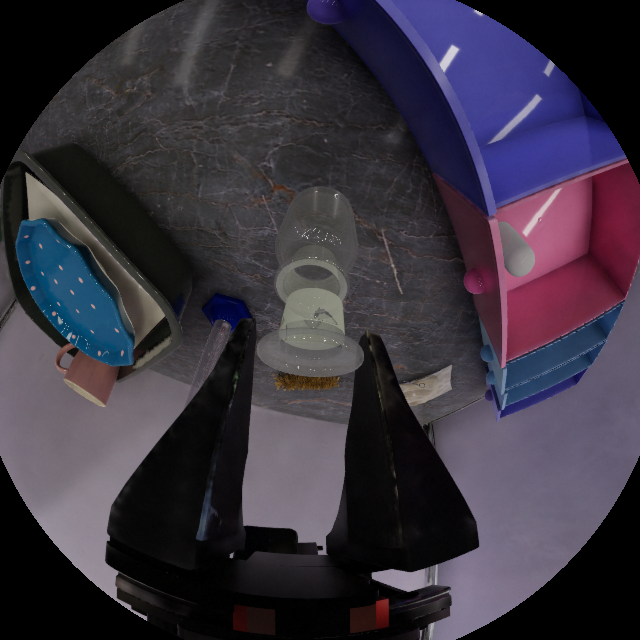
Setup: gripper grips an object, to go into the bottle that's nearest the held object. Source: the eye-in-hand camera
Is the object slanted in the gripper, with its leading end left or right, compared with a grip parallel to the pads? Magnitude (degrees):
0°
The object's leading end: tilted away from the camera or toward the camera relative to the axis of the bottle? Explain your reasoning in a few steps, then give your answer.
If it were straight, the object would be seen about 45° from end-on
It's seen about 57° from end-on
Its back end leans 57 - 45 = 12° away from the camera, so its leading end points toward the camera
=> toward
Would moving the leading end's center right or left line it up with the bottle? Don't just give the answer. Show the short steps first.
Leading end at (314, 305), bottle at (311, 288)
Gap along the axis ≈ 12.9 mm
Pushed straight in, it lands at (316, 284)
Its miss has a component of 4.8 px right
Scale that way ≈ 2.28 px/mm
Offset = 4.8 / 2.28 = 2.1 mm
=> left
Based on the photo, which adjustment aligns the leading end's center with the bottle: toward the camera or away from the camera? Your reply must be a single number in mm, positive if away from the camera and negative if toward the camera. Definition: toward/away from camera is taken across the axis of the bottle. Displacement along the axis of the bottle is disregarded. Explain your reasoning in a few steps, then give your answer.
Leading end at (314, 305), bottle at (311, 288)
Gap along the axis ≈ 12.9 mm
Pushed straight in, it lands at (316, 284)
Its miss has a component of 4.9 px toward the camera
Scale that way ≈ 1.72 px/mm
Offset = 4.9 / 1.72 = 2.8 mm
=> 2.8
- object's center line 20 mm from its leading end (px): (310, 351)
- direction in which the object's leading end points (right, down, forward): [0.06, -0.86, 0.50]
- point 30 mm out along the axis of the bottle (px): (304, 343)
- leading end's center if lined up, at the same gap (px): (308, 309)
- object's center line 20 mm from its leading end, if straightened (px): (310, 346)
